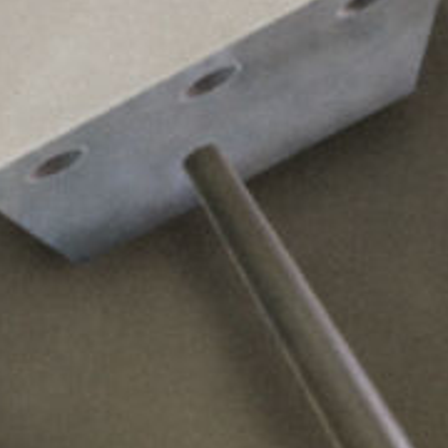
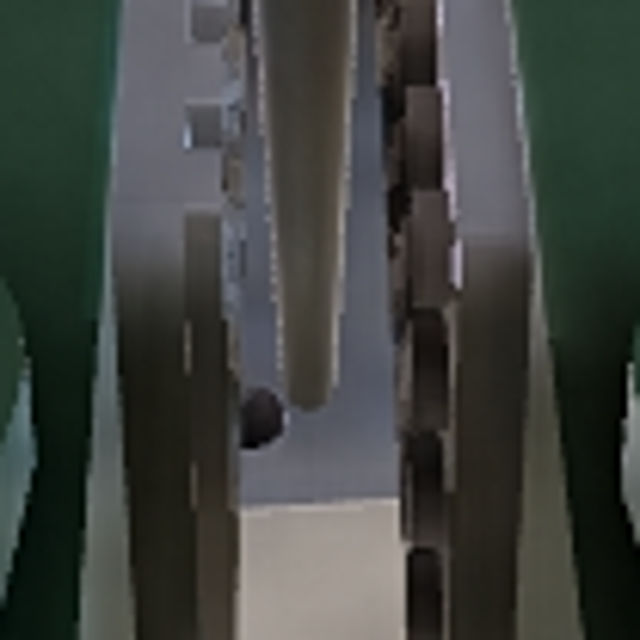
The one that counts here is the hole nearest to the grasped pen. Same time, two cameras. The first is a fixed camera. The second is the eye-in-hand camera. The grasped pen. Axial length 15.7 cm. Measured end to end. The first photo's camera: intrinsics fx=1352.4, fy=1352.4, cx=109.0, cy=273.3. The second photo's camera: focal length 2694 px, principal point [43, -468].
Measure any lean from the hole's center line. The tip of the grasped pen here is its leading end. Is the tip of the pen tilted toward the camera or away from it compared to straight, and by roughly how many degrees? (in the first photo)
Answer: Away from the camera, 10.2°
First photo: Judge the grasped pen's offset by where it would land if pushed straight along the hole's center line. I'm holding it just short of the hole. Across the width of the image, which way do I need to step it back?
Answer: To the right.
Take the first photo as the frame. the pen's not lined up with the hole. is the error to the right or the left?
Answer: to the left
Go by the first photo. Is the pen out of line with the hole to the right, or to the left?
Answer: left
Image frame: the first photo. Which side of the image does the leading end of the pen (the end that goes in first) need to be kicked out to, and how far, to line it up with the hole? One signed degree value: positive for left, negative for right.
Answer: -2.8°
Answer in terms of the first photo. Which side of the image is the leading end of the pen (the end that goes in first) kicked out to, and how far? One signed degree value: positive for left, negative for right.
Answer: 2.8°
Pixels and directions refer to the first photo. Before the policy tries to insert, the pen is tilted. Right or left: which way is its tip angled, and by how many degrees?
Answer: Left, 2.8 degrees
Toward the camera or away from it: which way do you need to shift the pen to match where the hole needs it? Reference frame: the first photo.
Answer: Away
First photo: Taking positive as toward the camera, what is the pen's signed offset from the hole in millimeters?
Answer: +2.9 mm
